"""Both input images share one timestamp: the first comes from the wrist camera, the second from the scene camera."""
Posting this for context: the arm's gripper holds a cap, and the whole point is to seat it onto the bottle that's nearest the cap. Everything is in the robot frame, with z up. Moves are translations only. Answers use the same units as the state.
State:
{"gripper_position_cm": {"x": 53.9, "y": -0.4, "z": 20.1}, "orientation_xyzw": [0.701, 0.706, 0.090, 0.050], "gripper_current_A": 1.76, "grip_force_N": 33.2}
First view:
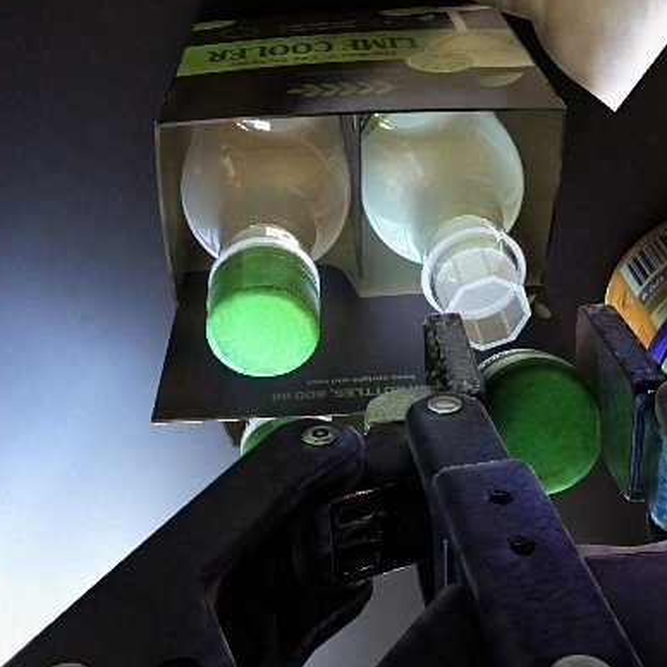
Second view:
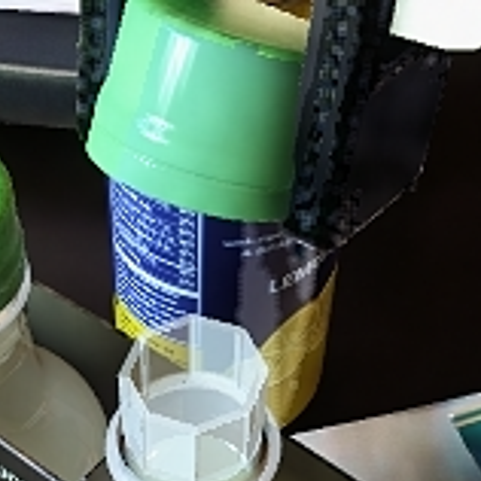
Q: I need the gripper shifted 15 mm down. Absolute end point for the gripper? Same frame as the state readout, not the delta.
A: {"x": 53.9, "y": -0.4, "z": 18.6}
